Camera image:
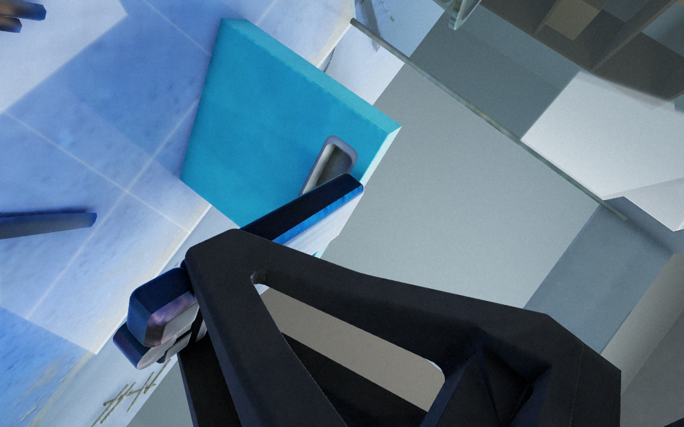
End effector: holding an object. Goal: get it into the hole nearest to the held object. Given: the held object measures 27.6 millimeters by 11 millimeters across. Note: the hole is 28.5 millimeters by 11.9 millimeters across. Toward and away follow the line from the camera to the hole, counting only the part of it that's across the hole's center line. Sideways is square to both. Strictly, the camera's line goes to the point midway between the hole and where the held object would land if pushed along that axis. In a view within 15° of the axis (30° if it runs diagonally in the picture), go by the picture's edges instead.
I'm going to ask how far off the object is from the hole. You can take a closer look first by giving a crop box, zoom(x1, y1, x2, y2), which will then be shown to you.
zoom(180, 57, 550, 427)
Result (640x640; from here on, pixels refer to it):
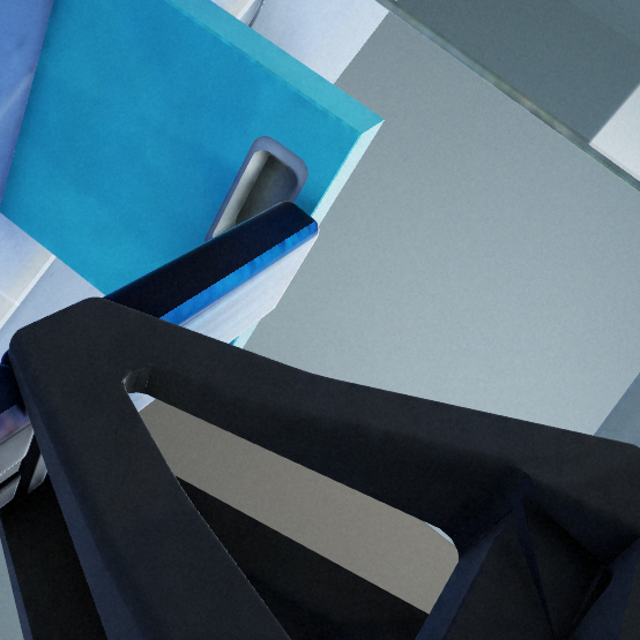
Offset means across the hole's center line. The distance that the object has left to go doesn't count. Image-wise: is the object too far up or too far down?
Too far down
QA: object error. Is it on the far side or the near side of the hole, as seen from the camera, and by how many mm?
Near side, 1.8 mm
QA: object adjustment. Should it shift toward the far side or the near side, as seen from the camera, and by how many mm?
Far side, 1.8 mm
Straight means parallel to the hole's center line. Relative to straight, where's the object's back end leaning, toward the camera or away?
It's leaning away from the camera.
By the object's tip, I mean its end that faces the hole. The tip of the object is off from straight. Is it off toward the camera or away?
toward
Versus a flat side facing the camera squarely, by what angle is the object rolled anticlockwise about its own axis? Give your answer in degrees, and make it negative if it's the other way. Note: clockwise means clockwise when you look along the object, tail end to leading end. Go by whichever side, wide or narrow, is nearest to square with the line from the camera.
22
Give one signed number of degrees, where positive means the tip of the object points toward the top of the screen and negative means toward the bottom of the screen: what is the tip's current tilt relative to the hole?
-4
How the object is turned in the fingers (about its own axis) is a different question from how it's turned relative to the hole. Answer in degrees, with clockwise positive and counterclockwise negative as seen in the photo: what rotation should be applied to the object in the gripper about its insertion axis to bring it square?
-3°
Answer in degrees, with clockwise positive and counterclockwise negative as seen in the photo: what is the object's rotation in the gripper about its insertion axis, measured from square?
+3°
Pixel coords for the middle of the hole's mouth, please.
(253, 210)
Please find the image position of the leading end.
(282, 254)
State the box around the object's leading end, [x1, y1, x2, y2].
[242, 194, 326, 309]
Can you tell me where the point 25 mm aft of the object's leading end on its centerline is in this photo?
(214, 298)
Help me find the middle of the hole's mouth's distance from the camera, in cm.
15.0 cm
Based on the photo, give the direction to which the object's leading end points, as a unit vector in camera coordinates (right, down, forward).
[0.52, -0.36, 0.77]
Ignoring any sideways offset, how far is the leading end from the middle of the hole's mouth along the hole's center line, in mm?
3.8 mm
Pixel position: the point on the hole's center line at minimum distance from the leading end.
(245, 215)
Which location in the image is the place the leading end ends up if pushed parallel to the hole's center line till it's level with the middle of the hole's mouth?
(289, 248)
